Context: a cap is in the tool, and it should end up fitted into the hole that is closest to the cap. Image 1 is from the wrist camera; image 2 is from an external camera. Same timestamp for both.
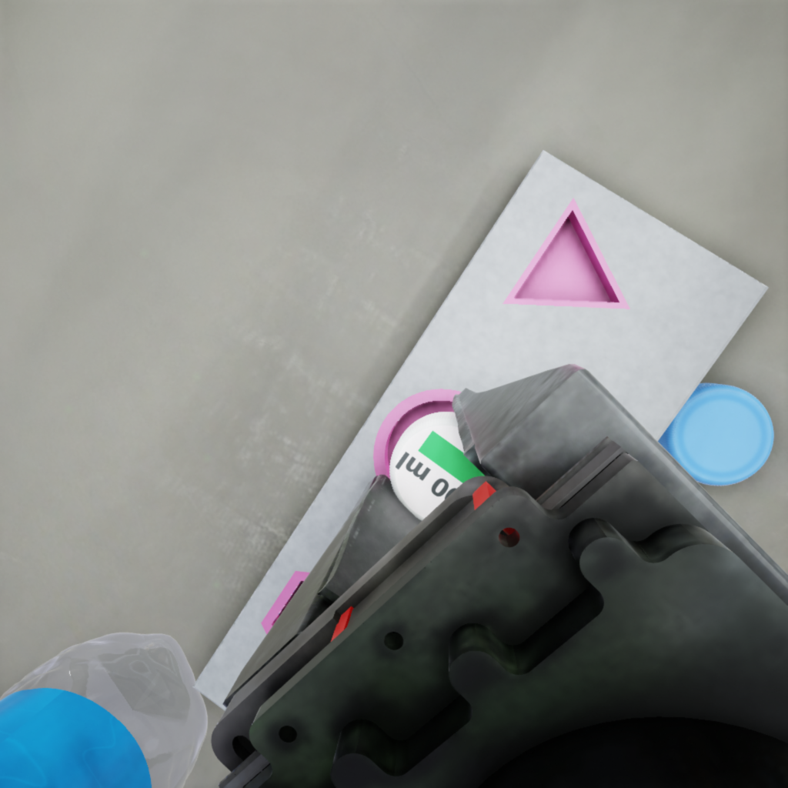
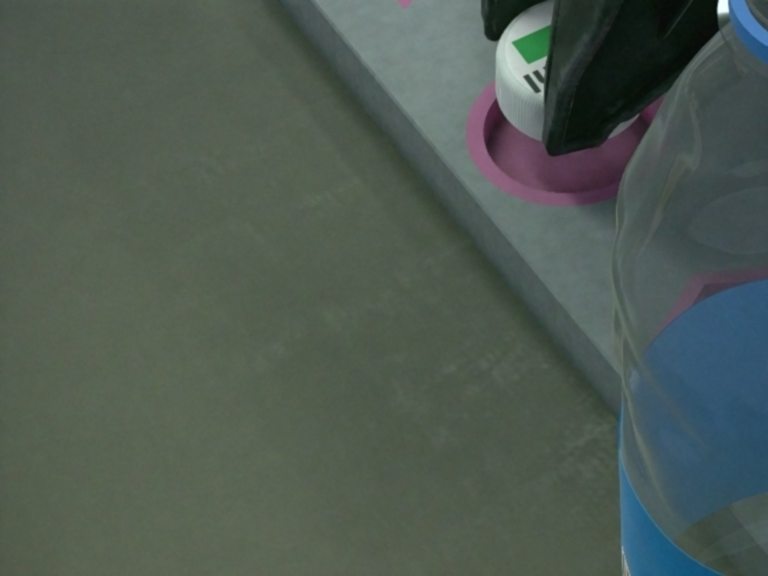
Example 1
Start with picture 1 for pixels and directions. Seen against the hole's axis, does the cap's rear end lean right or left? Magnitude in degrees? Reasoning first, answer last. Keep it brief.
Leading end at (446, 464)
10 mm back along its center line: (444, 472)
If it were straight, that would be at (446, 470)
The difference has a component of 1.2 px left
At about 3.5 px/mm, that's 1.2 / 3.5 = 0.3 mm
Its rear end leans asin(0.3 / 10) = 2° that way, so its leading end points right
Answer: Left, 2 degrees
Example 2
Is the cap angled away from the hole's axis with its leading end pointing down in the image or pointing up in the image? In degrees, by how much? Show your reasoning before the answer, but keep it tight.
Leading end at (446, 464)
10 mm back along its center line: (444, 472)
If it were straight, that would be at (446, 470)
The difference has a component of 1.9 px down in the image
At about 3.46 px/mm, that's 1.9 / 3.46 = 0.5 mm
Its rear end leans asin(0.5 / 10) = 3° that way, so its leading end points up in the image
Answer: Up, 3 degrees
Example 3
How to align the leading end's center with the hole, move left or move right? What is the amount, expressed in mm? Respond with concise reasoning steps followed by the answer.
Leading end at (446, 464), hole at (441, 457)
Gap along the axis ≈ 11.2 mm
Pushed straight in, it lands at (447, 458)
Its miss has a component of 6.3 px right
Scale that way ≈ 3.08 px/mm
Offset = 6.3 / 3.08 = 2.0 mm
Answer: Left, 2.0 mm
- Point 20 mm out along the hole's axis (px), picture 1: (439, 468)
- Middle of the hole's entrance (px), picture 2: (568, 128)
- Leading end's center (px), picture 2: (571, 87)
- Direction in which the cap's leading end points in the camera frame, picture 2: [0.06, 0.59, 0.81]
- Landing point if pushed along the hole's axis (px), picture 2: (573, 122)
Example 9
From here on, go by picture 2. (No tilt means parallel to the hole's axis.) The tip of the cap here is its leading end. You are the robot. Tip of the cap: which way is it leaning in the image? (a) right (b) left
b
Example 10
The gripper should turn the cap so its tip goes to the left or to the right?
So the tip goes to the right.
